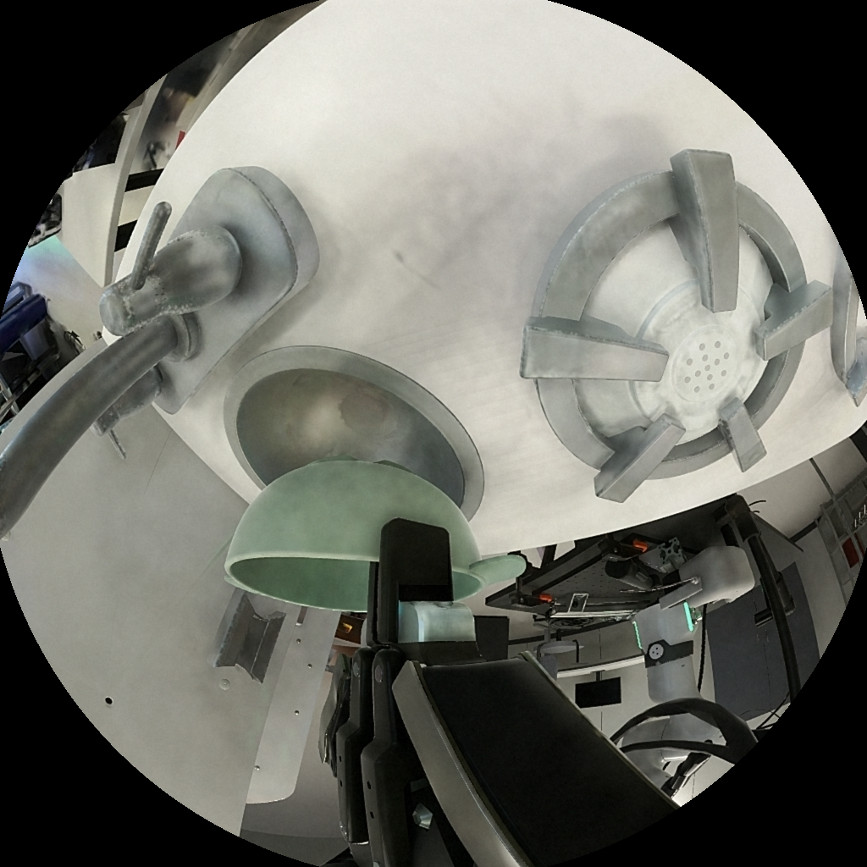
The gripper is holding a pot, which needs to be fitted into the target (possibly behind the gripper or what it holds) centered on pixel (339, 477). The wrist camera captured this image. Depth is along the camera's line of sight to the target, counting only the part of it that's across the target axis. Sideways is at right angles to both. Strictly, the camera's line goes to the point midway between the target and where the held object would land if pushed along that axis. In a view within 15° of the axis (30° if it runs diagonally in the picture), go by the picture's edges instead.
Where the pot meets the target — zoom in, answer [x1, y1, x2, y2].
[170, 260, 650, 740]
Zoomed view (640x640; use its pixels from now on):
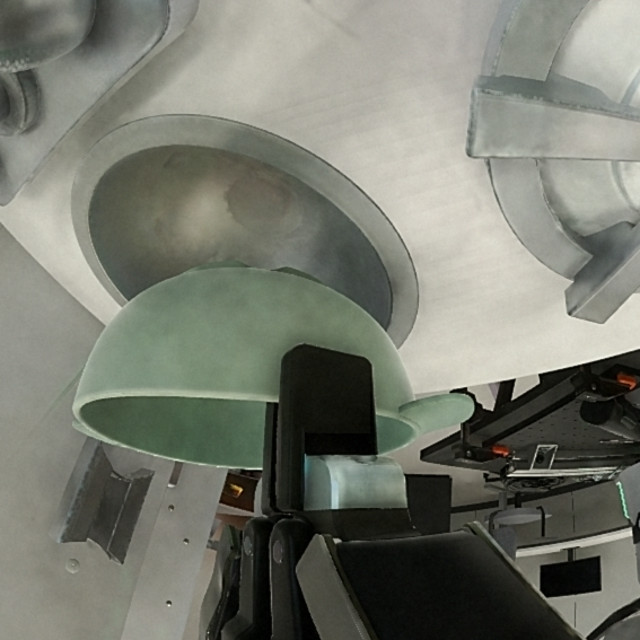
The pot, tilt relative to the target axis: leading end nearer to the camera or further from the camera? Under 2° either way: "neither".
neither
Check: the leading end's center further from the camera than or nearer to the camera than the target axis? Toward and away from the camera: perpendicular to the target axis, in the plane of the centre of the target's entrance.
nearer
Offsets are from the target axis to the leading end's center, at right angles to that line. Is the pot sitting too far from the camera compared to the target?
No
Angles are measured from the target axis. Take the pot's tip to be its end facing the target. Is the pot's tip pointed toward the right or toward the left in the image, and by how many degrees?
Toward the left, 15°
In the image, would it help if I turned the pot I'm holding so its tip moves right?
Yes
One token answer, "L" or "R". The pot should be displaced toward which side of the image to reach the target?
L
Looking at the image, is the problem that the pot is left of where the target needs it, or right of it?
It's right of it.
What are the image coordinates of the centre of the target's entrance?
(225, 289)
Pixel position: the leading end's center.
(252, 312)
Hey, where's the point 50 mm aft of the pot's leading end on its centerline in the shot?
(247, 433)
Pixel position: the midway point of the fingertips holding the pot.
(322, 362)
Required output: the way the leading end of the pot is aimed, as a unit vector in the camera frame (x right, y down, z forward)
[-0.07, -0.75, 0.65]
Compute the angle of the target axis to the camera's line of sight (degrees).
56°
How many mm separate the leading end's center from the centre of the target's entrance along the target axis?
11 mm
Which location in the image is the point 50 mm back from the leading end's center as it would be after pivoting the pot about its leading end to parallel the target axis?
(212, 423)
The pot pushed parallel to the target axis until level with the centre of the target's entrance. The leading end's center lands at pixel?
(260, 293)
